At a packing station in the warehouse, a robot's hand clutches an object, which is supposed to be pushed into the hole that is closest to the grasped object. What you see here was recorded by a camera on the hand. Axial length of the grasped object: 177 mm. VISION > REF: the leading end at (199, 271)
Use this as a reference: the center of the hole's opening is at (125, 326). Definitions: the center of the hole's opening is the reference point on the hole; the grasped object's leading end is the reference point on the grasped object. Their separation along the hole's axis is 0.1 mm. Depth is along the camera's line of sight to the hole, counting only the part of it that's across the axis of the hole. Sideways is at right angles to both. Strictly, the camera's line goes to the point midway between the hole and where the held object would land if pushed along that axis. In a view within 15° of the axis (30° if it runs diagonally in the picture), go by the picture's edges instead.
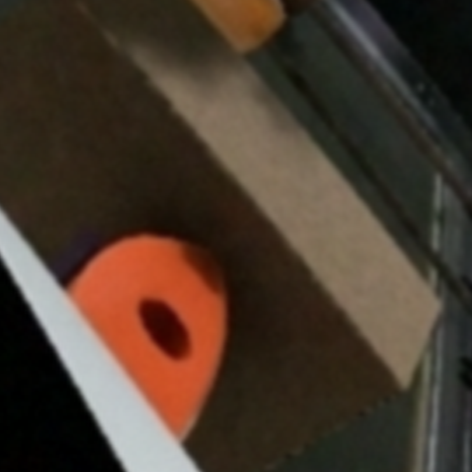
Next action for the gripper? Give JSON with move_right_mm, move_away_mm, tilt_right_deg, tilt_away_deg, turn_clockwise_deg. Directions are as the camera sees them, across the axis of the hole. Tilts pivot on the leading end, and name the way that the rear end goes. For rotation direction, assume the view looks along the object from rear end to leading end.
{"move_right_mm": -3.1, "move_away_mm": 15.3, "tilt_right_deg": 1, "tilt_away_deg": -1, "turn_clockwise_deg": 0}
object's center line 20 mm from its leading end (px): (144, 334)
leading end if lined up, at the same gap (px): (124, 326)
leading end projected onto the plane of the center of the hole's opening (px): (199, 271)
